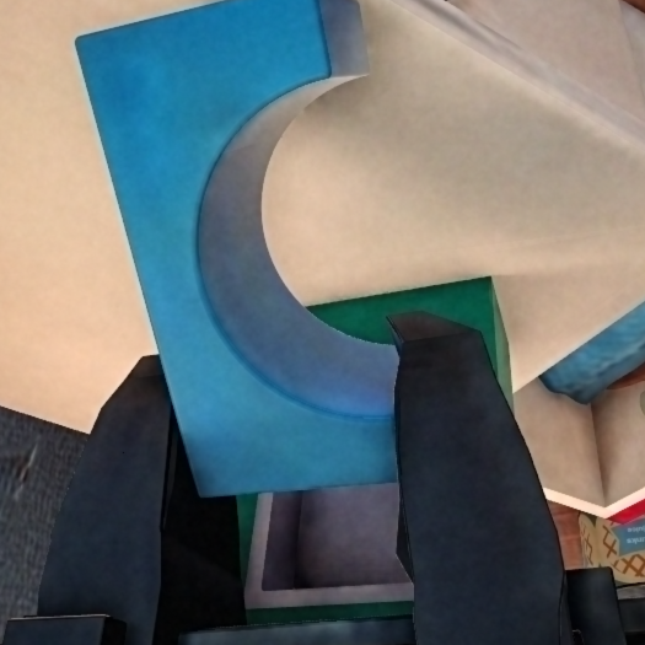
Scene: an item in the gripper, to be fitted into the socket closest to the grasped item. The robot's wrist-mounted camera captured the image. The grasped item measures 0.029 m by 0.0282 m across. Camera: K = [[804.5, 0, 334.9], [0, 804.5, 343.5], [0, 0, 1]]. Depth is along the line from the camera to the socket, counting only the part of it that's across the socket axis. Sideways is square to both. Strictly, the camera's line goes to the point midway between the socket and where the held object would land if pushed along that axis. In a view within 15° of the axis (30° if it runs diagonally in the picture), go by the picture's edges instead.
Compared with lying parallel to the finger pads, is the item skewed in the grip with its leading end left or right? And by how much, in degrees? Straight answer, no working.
Left, 2°
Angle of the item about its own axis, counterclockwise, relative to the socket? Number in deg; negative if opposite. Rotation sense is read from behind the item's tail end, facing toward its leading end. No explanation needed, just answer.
1
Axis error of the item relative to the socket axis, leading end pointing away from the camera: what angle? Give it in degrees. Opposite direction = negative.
-28
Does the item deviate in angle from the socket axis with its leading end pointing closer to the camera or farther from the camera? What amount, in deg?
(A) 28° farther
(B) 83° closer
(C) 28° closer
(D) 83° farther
C
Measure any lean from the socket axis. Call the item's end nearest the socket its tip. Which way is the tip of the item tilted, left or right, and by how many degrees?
Left, 19 degrees
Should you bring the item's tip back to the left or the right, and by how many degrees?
The right, 19°
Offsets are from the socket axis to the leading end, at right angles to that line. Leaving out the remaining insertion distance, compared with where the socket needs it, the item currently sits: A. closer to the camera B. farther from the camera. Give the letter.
A
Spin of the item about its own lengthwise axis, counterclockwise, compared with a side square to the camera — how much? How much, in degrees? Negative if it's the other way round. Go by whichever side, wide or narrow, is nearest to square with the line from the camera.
-18
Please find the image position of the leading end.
[321, 444]
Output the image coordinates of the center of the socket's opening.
[351, 503]
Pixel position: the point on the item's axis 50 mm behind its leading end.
[245, 95]
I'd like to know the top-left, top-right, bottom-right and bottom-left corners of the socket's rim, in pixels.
[280, 440], [436, 421], [438, 581], [260, 591]
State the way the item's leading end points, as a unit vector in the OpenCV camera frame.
[0.19, 0.94, 0.29]
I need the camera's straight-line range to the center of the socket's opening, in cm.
13.9 cm
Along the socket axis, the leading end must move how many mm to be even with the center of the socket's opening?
22 mm
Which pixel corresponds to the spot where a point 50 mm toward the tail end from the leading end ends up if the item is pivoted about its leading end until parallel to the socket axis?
[160, 193]
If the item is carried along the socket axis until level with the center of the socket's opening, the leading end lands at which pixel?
[365, 512]
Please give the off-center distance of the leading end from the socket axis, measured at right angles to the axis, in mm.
3 mm
